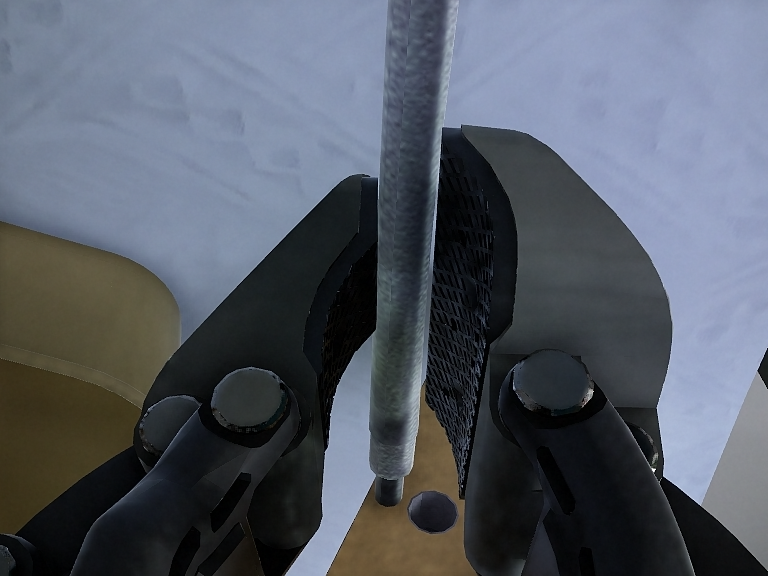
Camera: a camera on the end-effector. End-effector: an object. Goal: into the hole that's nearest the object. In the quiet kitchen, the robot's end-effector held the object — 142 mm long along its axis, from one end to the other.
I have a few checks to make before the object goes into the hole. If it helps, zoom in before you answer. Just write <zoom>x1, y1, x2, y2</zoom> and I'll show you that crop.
<zoom>260, 356, 480, 576</zoom>
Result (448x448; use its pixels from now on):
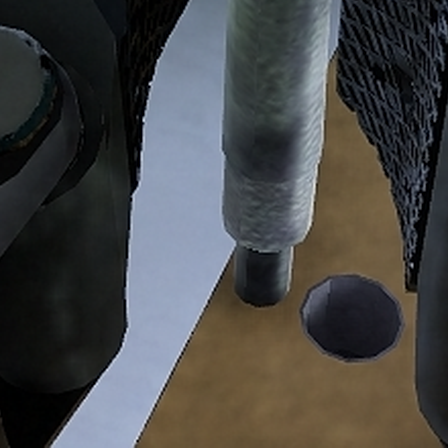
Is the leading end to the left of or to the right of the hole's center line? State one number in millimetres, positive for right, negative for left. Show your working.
Leading end at (261, 284), hole at (352, 317)
Gap along the axis ≈ 1.9 mm
Pushed straight in, it lands at (260, 295)
Its miss has a component of 94.1 px left
Scale that way ≈ 9.48 px/mm
Offset = 94.1 / 9.48 = 9.9 mm
So: -9.9
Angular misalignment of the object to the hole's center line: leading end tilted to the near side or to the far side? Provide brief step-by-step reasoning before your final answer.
Leading end at (261, 284)
30 mm back along its center line: (277, 77)
If it were straight, that would be at (282, 88)
The difference has a component of 11.0 px to the far side
At about 7.76 px/mm, that's 11.0 / 7.76 = 1.4 mm
Its back end leans asin(1.4 / 30) = 3° that way, so its leading end points to the near side
So: Near side
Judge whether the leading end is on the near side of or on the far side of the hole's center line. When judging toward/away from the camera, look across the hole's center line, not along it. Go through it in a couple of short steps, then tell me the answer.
Leading end at (261, 284), hole at (352, 317)
Gap along the axis ≈ 1.9 mm
Pushed straight in, it lands at (260, 295)
Its miss has a component of 7.1 px to the far side
Scale that way ≈ 7.89 px/mm
Offset = 7.1 / 7.89 = 0.9 mm
So: Far side
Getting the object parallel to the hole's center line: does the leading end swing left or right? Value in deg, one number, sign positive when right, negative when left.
-1
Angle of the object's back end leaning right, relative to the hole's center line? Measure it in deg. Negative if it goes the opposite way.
-1
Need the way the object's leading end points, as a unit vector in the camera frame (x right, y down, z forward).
[-0.05, 0.81, 0.59]
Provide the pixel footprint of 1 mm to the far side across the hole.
7.9
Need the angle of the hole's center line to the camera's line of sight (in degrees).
36
